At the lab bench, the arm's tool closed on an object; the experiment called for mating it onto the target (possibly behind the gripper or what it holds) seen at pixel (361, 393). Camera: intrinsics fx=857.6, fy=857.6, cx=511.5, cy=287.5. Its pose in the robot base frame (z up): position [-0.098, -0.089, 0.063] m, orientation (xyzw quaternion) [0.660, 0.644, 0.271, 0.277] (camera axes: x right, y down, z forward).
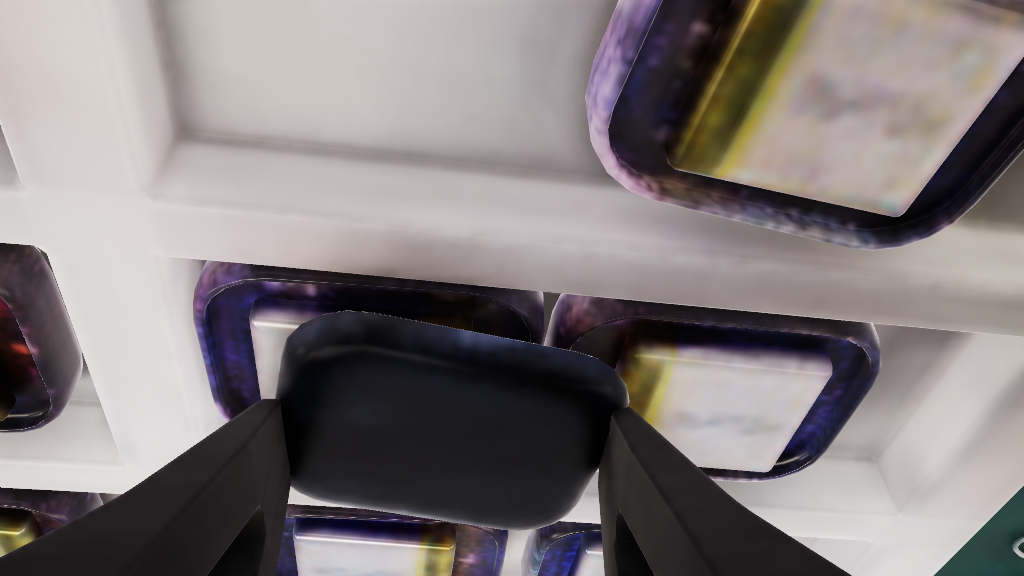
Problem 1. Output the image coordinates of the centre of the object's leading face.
[444, 427]
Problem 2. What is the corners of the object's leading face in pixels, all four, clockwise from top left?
[288, 295], [651, 364], [562, 528], [264, 482]
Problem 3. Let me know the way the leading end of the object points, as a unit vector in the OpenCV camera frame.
[0.00, -0.66, 0.75]
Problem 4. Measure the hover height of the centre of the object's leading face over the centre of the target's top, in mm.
5 mm
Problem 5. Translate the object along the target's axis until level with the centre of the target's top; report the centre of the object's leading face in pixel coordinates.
[446, 400]
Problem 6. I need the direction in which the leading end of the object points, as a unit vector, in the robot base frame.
[0.07, 0.00, -1.00]
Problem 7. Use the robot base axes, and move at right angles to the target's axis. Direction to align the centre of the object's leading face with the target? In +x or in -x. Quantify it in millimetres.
-x, 2 mm
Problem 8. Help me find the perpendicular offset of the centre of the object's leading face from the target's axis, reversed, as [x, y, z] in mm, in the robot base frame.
[-2.0, -11.8, 0.0]
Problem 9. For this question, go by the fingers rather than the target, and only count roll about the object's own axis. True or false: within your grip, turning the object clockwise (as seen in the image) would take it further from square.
True
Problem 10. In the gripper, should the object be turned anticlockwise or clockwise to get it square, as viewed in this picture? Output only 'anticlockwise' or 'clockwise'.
anticlockwise
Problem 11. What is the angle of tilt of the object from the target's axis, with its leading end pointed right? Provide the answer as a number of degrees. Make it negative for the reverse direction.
0.7
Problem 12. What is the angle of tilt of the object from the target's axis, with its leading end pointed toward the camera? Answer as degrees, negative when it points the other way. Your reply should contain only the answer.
-4.1
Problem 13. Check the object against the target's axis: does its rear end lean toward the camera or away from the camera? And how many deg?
toward, 4.1°
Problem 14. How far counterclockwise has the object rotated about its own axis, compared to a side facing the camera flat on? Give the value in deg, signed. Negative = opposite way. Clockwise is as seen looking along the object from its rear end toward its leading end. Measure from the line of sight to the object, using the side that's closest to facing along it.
-9.3
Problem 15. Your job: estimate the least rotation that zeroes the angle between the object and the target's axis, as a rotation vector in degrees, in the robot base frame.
[0, 4, 0]
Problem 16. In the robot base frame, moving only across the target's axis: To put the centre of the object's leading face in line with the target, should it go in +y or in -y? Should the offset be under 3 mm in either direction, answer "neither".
-y
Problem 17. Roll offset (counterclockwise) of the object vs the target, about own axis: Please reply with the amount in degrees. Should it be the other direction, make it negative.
-8.2
